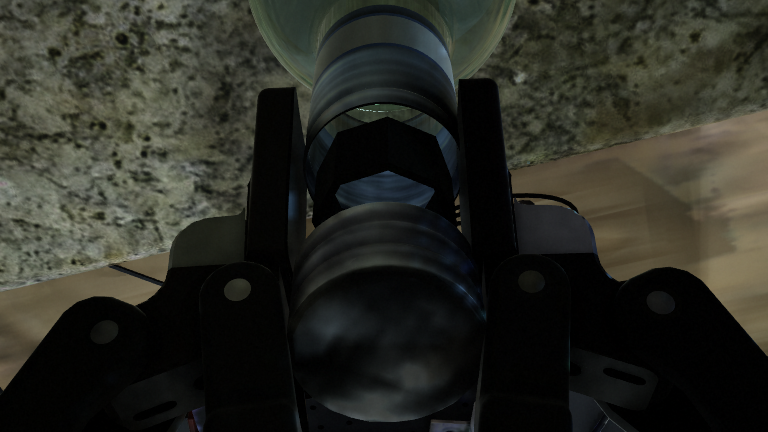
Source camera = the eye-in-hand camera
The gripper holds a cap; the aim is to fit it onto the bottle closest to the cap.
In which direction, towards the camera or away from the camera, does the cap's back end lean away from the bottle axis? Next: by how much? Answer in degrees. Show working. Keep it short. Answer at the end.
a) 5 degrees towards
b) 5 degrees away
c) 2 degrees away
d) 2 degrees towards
Leading end at [385, 276]
10 mm back along its center line: [386, 316]
If it were straight, that would be at [385, 318]
The difference has a component of 2.1 px towards the camera
At about 4.91 px/mm, that's 2.1 / 4.91 = 0.4 mm
Its back end leans asin(0.4 / 10) = 2° that way, so its leading end points away from the camera
Final answer: d
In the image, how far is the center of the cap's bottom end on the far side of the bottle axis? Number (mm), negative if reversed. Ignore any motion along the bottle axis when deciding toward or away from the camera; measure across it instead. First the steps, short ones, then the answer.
Leading end at [385, 276], bottle at [384, 224]
Gap along the axis ≈ 9.8 mm
Pushed straight on, it lands at [385, 239]
Its miss has a component of 14.6 px away from the camera
Scale that way ≈ 4.74 px/mm
Offset = 14.6 / 4.74 = 3.1 mm
Final answer: +3.1
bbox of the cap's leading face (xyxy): [293, 198, 476, 345]
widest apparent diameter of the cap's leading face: 184 px
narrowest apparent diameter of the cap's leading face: 146 px
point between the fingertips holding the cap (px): [380, 123]
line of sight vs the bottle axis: 36 degrees
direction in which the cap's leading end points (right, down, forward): [-0.02, -0.55, 0.83]
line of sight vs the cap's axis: 37 degrees
